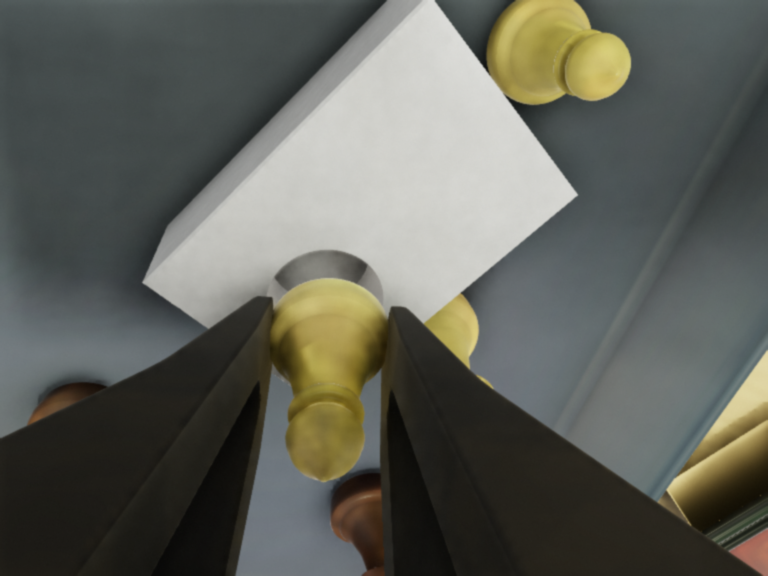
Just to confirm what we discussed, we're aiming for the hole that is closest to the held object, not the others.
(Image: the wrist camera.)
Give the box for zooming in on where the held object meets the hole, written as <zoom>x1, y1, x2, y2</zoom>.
<zoom>170, 190, 510, 530</zoom>
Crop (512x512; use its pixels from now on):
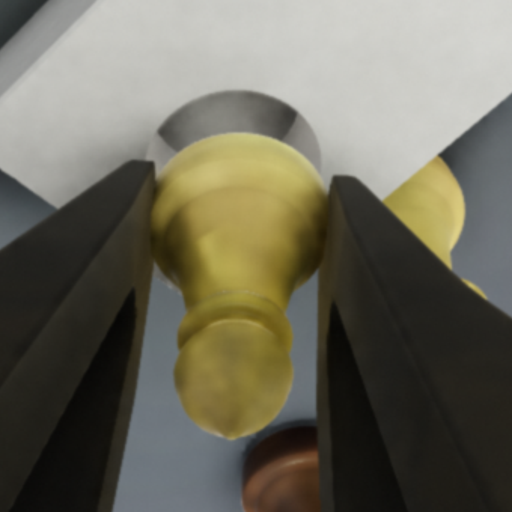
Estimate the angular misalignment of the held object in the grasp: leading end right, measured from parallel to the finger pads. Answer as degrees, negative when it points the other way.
-1
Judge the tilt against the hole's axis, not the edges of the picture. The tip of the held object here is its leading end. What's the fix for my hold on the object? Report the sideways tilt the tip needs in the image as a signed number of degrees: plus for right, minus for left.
-6°
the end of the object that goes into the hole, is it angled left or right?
right
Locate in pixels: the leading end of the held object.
[240, 209]
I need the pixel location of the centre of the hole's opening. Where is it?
[234, 169]
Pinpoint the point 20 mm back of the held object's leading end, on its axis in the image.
[235, 320]
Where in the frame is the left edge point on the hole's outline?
[145, 182]
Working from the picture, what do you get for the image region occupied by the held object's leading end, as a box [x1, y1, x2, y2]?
[149, 130, 329, 280]
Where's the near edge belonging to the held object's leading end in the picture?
[229, 130]
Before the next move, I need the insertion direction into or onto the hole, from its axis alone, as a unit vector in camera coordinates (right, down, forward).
[-0.16, -0.49, 0.86]
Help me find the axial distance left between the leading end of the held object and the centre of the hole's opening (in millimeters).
10.0 mm
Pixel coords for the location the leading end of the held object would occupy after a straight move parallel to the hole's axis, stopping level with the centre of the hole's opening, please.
[234, 166]
